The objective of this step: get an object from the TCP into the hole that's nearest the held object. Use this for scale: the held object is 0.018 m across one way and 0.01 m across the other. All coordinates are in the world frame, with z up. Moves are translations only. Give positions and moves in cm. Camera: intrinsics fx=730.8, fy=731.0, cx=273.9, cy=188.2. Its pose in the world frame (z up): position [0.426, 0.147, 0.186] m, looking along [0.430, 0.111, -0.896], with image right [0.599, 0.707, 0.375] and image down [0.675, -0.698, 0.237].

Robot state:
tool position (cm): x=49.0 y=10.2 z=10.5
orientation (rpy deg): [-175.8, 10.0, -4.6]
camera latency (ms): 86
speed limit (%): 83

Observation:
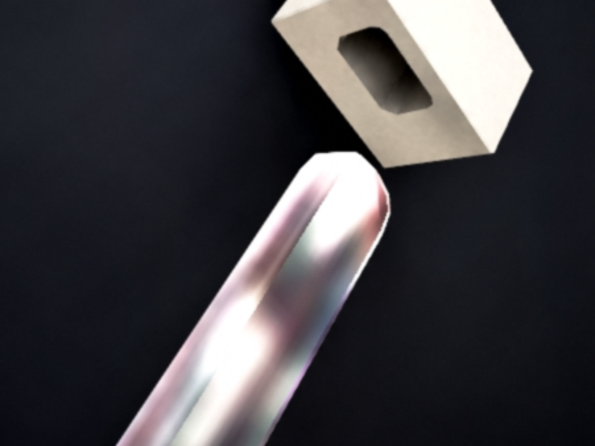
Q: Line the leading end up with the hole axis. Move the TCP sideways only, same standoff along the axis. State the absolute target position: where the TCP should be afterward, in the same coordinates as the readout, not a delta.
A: x=48.5 y=10.1 z=10.2
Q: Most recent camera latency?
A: 86 ms
